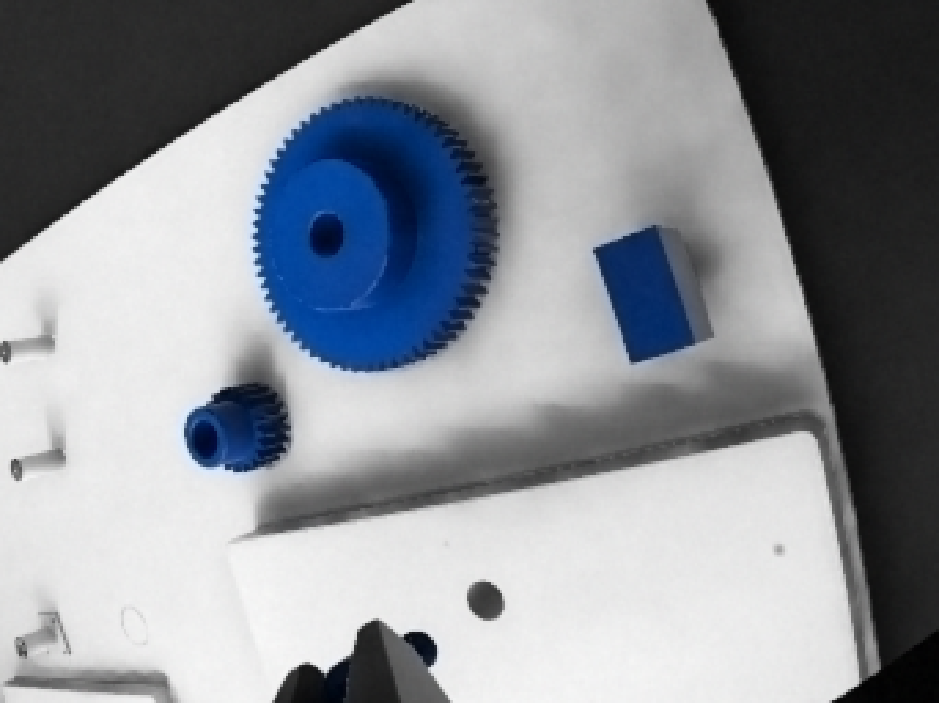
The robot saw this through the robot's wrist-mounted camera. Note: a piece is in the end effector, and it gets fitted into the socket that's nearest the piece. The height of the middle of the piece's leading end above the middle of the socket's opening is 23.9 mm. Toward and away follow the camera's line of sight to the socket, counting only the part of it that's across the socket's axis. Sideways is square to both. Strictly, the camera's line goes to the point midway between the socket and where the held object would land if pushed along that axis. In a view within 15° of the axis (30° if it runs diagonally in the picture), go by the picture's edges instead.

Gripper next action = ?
Swing the piece's tail end 14° further from the camera, pivoting on its leading end. Move the piece 3.0 mm nearer to the camera. Then slide it straight in.

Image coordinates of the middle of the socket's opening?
[485, 600]

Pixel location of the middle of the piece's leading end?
[418, 650]

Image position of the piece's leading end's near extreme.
[433, 638]

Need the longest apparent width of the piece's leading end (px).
42

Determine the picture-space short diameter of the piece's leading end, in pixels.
37

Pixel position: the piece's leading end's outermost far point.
[403, 661]

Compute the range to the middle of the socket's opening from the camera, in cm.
18.3 cm

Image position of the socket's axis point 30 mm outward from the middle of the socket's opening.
[411, 655]

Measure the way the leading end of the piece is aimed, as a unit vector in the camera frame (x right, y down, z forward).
[0.34, -0.01, 0.94]

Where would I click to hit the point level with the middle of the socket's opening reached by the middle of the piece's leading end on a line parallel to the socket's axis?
[475, 607]

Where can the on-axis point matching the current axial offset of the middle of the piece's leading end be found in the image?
[428, 643]
